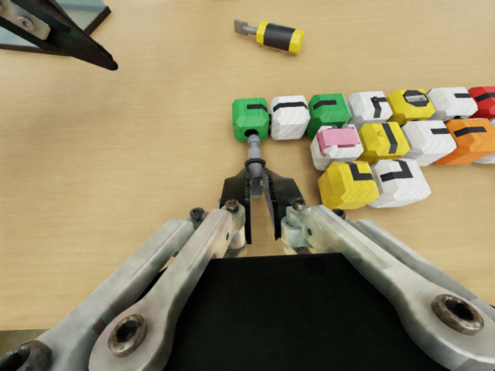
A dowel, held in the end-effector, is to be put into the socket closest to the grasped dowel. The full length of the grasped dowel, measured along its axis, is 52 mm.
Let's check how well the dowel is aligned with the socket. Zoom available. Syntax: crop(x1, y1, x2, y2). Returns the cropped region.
crop(210, 110, 310, 210)
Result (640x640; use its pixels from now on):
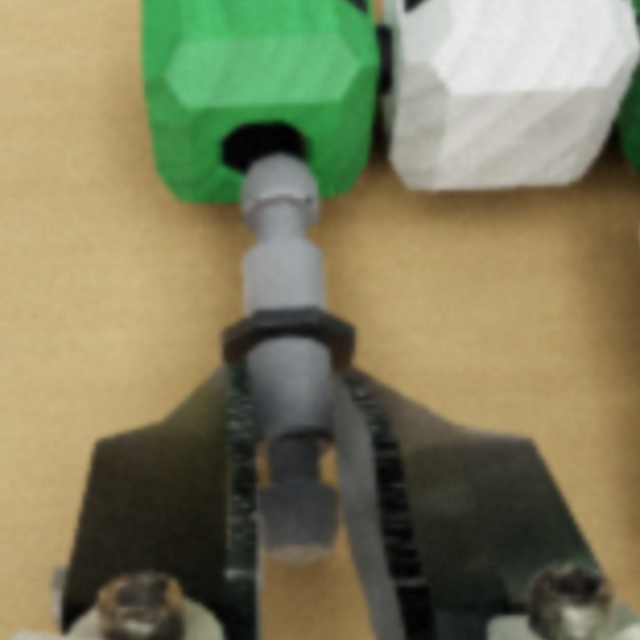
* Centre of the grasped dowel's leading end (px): [277, 172]
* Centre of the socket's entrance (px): [263, 153]
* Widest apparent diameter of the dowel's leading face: 67 px
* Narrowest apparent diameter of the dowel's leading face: 43 px
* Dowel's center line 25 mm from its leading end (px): [287, 342]
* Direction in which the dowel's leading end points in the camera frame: [-0.03, -0.93, 0.38]
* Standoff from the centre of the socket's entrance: 1.3 mm
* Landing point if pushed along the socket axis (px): [277, 163]
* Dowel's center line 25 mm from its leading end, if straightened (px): [289, 343]
